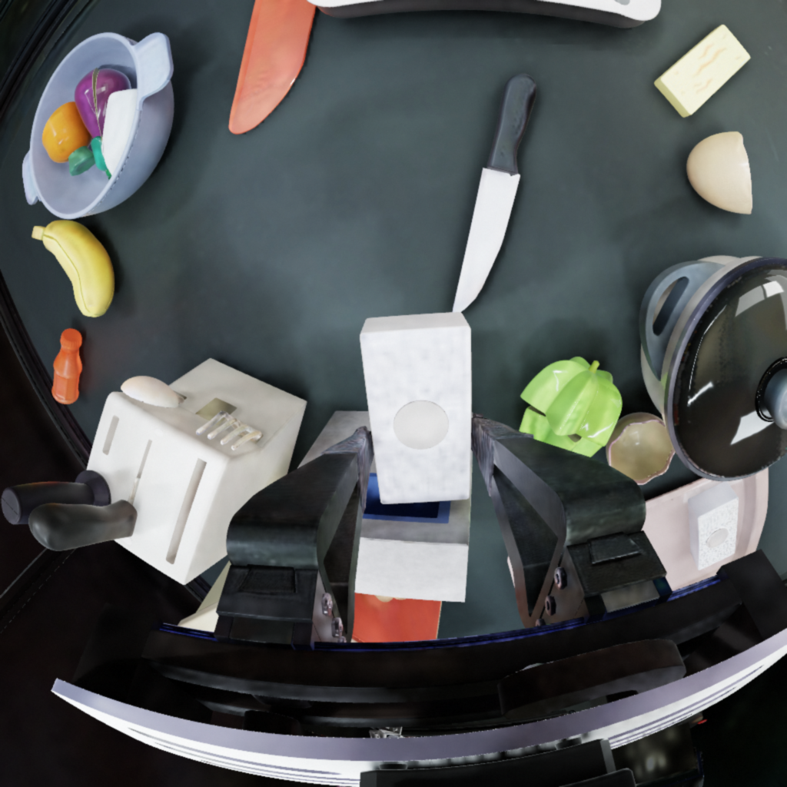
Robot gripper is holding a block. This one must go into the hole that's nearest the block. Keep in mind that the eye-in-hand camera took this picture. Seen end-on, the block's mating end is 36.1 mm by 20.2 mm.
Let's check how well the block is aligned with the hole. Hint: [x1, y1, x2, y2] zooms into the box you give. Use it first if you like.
[240, 200, 580, 540]
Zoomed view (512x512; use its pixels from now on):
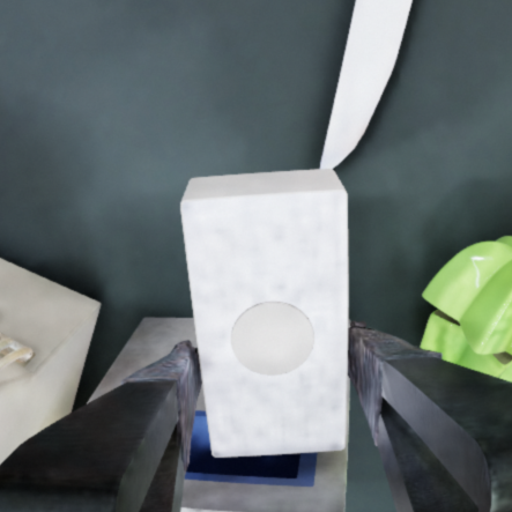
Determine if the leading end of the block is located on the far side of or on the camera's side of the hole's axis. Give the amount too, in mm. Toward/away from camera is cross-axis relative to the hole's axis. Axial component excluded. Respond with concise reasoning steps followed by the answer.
Leading end at (277, 432), hole at (229, 444)
Gap along the axis ≈ 5.4 mm
Pushed straight in, it lands at (278, 446)
Its miss has a component of 6.0 px towards the camera
Scale that way ≈ 2.18 px/mm
Offset = 6.0 / 2.18 = 2.8 mm
Answer: 2.8 mm to the camera's side
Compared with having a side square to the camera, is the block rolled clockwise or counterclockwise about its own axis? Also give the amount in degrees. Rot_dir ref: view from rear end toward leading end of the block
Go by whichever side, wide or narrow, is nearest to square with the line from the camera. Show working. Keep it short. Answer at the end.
Across its leading end, its midline runs from (214, 435) to (341, 427)
Square to the camera, that would run from (214, 435) to (341, 427)
So it's rolled about 0°
Answer: 0°
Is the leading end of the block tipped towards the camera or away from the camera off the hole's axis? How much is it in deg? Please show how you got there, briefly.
Leading end at (277, 432)
50 mm back along its center line: (268, 268)
If it were straight, that would be at (267, 268)
The difference has a component of 0.1 px towards the camera
At about 1.61 px/mm, that's 0.1 / 1.61 = 0.1 mm
Its rear end leans asin(0.1 / 50) = 0° that way
Answer: 0°
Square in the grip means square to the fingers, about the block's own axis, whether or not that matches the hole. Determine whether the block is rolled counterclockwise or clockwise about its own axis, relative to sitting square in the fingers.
clockwise
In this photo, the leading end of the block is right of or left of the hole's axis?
right
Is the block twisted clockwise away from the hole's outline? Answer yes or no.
No
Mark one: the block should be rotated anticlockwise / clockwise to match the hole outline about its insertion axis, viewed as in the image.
clockwise
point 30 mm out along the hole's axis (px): (219, 357)
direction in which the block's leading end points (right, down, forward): [0.08, 0.90, 0.42]
